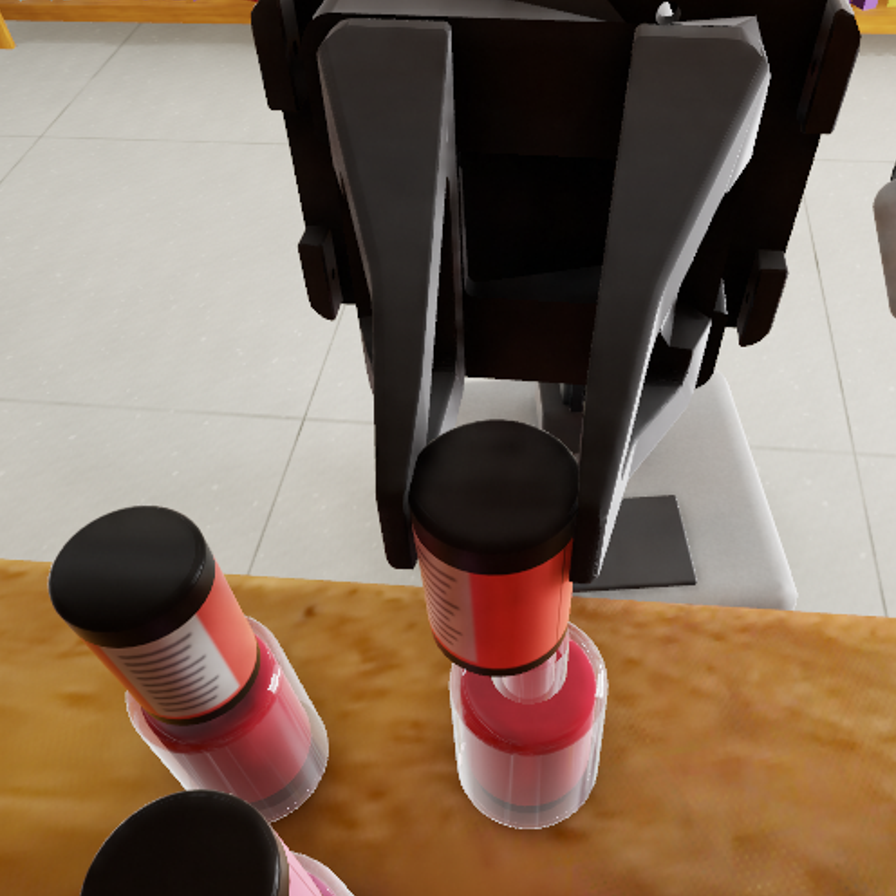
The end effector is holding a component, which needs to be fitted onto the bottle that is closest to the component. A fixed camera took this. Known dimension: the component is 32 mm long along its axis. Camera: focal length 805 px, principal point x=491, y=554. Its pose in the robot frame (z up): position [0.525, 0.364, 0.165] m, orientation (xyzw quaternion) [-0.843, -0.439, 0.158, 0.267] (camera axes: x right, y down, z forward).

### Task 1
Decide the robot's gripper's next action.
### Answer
Move the component 4.6 mm right and 0.7 mm closer to the camera. Then push it straight on.

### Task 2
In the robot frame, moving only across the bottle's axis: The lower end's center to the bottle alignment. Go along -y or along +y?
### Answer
+y

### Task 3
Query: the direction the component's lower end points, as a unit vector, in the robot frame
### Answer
[0.00, -0.01, -1.00]

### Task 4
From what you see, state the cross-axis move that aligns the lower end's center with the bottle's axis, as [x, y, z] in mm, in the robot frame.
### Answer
[3.2, 3.4, 0.0]

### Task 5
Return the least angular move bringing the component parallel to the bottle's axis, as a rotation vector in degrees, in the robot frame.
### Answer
[1, 0, 0]
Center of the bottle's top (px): x=528, y=635
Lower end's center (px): x=498, y=615
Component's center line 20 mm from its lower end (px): x=496, y=536
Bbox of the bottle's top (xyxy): [487, 600, 569, 672]
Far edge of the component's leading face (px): x=498, y=559
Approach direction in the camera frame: [0.03, 0.59, 0.81]
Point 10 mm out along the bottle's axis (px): x=529, y=601
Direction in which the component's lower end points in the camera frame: [0.02, 0.60, 0.80]
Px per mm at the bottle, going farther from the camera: 5.4
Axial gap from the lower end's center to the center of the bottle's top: 5.1 mm
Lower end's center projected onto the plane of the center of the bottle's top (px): x=499, y=631
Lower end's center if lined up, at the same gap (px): x=528, y=618
